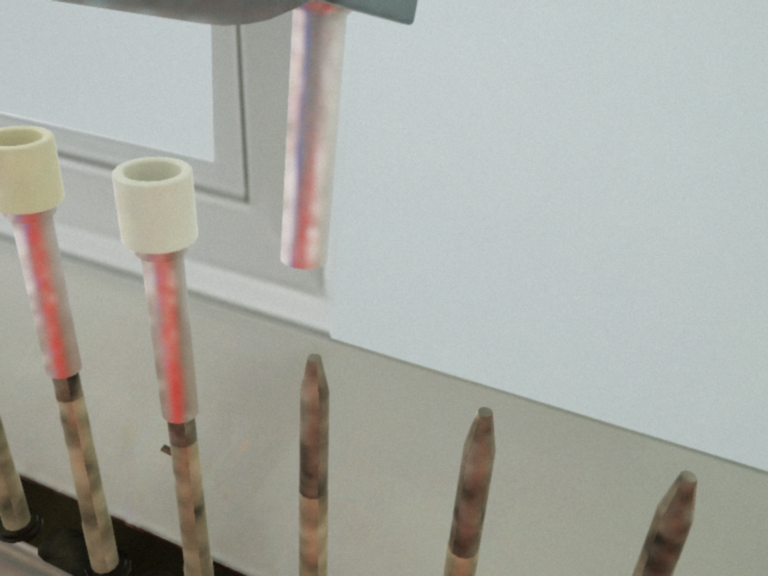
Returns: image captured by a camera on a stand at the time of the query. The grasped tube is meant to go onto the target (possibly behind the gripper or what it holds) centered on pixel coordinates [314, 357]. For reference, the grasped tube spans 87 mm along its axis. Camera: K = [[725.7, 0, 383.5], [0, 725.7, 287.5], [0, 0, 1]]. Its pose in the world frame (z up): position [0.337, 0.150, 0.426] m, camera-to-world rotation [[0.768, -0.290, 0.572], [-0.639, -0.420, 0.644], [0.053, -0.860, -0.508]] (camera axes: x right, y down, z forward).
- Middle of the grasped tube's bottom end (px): [303, 259]
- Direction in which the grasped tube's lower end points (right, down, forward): [-0.11, 0.90, 0.43]
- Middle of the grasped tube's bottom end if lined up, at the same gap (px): [315, 253]
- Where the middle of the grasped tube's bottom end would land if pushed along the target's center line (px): [304, 365]
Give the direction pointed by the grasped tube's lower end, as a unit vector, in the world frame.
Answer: [-0.10, -0.04, -0.99]
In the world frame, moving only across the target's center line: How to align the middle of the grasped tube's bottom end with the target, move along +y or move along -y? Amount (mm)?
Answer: +y, 1 mm
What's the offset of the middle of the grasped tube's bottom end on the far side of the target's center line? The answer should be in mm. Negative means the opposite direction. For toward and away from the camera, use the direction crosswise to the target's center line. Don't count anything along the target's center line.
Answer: -4
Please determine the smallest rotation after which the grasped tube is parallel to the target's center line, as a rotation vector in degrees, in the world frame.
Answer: [2, -6, 0]
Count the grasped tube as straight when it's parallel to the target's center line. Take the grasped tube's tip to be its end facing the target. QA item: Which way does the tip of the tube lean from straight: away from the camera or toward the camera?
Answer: The tip leans 5° toward the camera.
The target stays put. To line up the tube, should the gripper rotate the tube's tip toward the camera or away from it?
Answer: Rotate the tip 5° away from the camera.
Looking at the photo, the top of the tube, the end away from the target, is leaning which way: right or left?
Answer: right
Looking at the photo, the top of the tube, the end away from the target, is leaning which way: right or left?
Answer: right
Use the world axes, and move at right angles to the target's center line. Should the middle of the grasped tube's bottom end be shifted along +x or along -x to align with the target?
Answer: +x
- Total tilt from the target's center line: 6 degrees
